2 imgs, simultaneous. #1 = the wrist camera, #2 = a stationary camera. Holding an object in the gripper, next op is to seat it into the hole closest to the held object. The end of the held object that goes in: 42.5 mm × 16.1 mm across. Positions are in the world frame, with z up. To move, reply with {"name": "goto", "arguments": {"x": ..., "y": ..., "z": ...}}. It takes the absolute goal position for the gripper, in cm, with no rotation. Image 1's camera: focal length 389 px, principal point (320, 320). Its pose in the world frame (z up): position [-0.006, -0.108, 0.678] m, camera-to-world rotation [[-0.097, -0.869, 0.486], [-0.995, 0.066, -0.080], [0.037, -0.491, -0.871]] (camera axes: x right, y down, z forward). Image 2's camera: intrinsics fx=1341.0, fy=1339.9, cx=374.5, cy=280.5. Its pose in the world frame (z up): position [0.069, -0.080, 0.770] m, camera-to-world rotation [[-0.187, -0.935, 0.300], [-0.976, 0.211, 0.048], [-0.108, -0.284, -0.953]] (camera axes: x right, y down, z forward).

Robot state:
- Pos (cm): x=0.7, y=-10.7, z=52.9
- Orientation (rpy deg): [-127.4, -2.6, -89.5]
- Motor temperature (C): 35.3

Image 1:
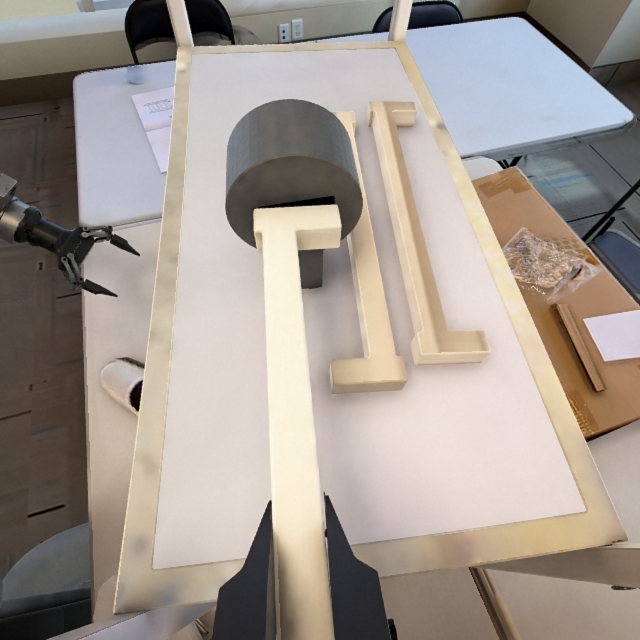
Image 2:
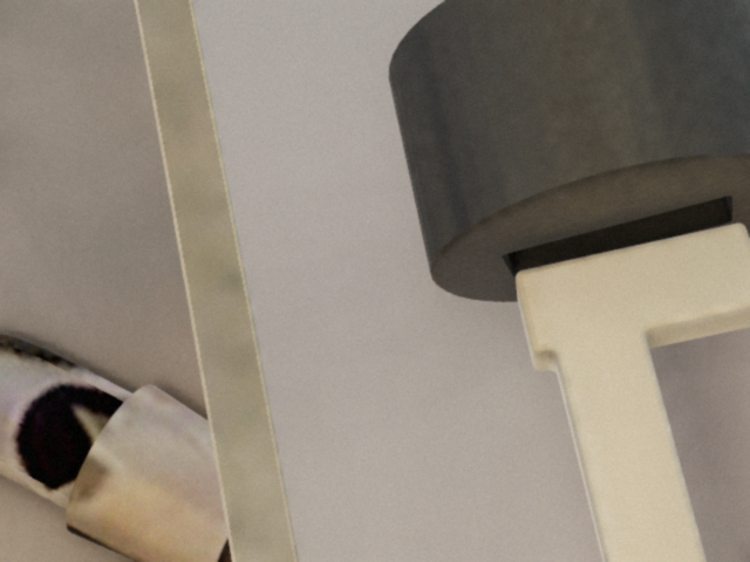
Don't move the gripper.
{"name": "goto", "arguments": {"x": 0.7, "y": -10.7, "z": 52.9}}
